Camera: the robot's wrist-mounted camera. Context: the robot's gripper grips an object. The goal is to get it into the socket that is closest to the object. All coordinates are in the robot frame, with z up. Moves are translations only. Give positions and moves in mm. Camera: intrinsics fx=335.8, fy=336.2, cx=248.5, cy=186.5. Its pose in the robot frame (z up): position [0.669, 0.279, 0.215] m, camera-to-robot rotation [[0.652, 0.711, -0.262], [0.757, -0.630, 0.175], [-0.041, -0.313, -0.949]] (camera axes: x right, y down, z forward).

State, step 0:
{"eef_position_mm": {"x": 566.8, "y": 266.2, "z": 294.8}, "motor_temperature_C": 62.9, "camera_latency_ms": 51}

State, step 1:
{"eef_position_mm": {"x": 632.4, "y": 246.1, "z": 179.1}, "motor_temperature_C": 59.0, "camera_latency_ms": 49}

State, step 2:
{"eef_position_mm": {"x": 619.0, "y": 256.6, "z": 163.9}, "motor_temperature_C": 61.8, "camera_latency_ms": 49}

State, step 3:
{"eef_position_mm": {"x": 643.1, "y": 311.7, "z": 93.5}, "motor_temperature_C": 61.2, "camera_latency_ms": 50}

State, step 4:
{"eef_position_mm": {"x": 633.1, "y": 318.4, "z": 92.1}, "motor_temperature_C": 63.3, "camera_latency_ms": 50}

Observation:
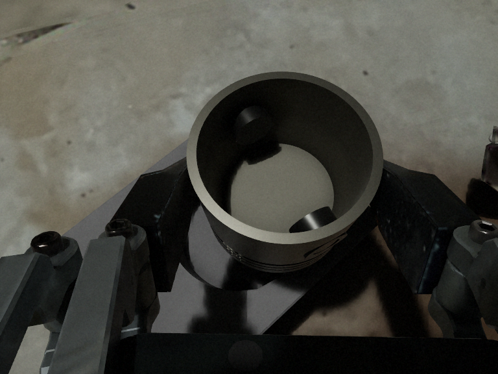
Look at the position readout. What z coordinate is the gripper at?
92.1

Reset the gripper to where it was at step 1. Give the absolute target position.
{"x": 632.4, "y": 246.1, "z": 179.1}

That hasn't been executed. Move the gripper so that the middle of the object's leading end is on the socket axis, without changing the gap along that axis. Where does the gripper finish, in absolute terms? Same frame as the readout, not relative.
{"x": 625.1, "y": 301.4, "z": 92.1}

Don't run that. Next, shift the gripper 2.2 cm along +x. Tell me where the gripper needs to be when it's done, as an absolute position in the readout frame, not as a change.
{"x": 655.1, "y": 318.4, "z": 92.1}
